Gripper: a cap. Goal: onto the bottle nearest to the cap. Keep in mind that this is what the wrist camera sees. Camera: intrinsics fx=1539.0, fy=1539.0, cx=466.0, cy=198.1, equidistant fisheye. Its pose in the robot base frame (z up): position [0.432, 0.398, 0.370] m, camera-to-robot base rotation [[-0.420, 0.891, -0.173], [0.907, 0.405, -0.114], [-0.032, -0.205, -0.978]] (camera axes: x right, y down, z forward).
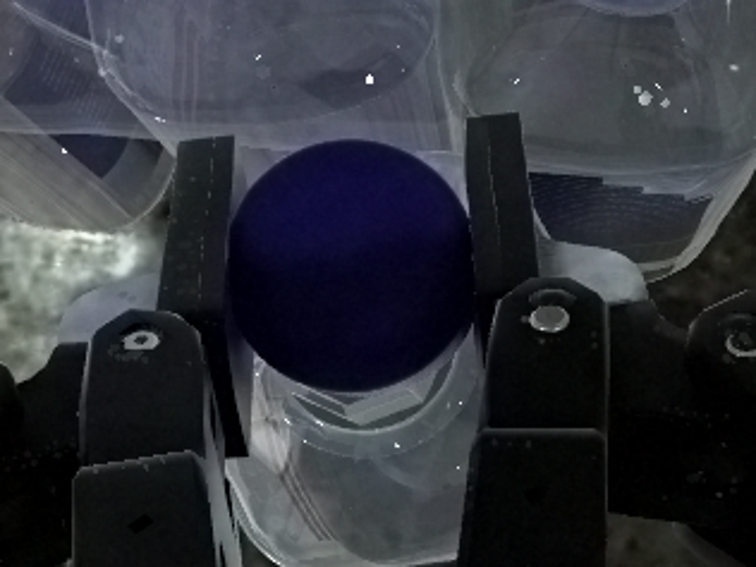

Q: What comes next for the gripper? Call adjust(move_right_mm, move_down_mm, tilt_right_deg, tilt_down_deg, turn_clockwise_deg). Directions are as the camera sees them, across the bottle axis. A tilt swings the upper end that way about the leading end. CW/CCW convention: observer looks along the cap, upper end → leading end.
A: adjust(-1.9, 4.9, 0, -3, 0)
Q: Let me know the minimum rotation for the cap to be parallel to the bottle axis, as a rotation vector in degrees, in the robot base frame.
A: [1, -3, 0]
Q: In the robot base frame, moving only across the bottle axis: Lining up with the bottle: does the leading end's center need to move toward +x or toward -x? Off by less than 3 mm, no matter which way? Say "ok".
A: +x
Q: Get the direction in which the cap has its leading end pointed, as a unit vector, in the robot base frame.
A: [-0.05, -0.02, -1.00]
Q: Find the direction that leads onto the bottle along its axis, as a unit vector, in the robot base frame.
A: [0.00, 0.00, -1.00]
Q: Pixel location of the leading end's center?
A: (363, 279)
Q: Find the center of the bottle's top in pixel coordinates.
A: (351, 322)
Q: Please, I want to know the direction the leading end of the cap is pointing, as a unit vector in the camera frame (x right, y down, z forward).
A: [0.03, 0.15, 0.99]
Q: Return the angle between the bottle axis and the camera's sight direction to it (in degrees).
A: 9 degrees
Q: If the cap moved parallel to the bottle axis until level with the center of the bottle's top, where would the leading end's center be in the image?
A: (366, 284)
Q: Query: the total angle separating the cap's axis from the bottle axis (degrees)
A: 3 degrees
